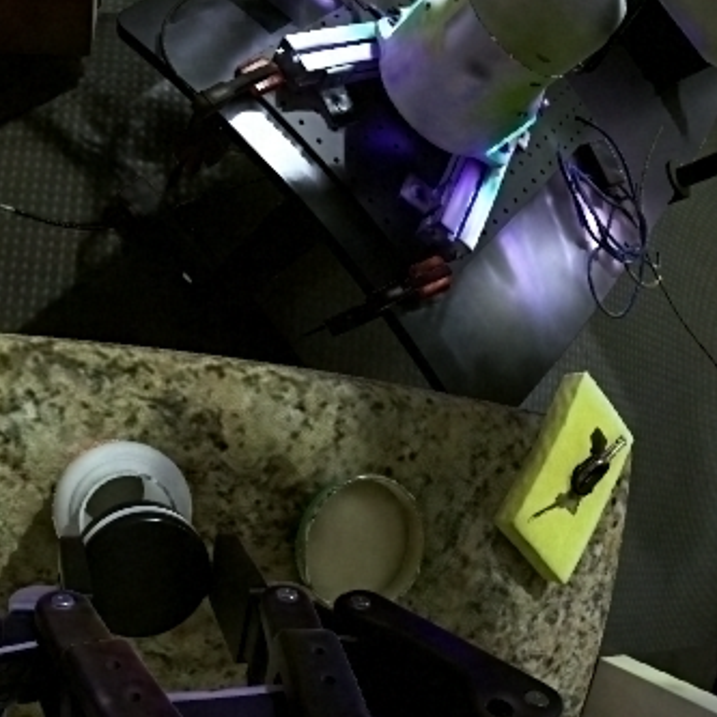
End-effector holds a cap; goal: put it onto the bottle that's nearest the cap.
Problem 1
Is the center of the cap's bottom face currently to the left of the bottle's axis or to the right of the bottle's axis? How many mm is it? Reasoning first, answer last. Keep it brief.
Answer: Leading end at x=136, y=561, bottle at x=128, y=521
Gap along the axis ≈ 8.3 mm
Pushed straight on, it lands at x=134, y=555
Its miss has a component of 6.1 px right
Scale that way ≈ 3.11 px/mm
Offset = 6.1 / 3.11 = 2.0 mm
Answer: Right, 2.0 mm
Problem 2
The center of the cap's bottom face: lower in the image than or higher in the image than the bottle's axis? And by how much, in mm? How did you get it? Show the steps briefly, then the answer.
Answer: Leading end at x=136, y=561, bottle at x=128, y=521
Gap along the axis ≈ 8.3 mm
Pushed straight on, it lands at x=134, y=555
Its miss has a component of 34.4 px toward the bottom of the picture
Scale that way ≈ 3.08 px/mm
Offset = 34.4 / 3.08 = 11.2 mm
Answer: Lower, 11.2 mm
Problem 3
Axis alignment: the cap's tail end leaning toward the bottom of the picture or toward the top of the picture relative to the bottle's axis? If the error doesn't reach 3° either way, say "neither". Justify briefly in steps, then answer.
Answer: Leading end at x=136, y=561
10 mm back along its center line: x=142, y=575
If it were straight, that would be at x=140, y=568
The difference has a component of 7.6 px toward the bottom of the picture
At about 3.33 px/mm, that's 7.6 / 3.33 = 2.3 mm
Its tail end leans asin(2.3 / 10) = 13° that way, so its leading end points toward the top of the picture
Answer: Down
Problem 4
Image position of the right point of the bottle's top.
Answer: x=178, y=521
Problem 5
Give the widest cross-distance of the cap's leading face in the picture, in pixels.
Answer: 130 px
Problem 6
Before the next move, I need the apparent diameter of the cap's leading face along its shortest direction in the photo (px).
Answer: 115 px
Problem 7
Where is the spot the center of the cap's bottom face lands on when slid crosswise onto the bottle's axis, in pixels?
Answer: x=131, y=525
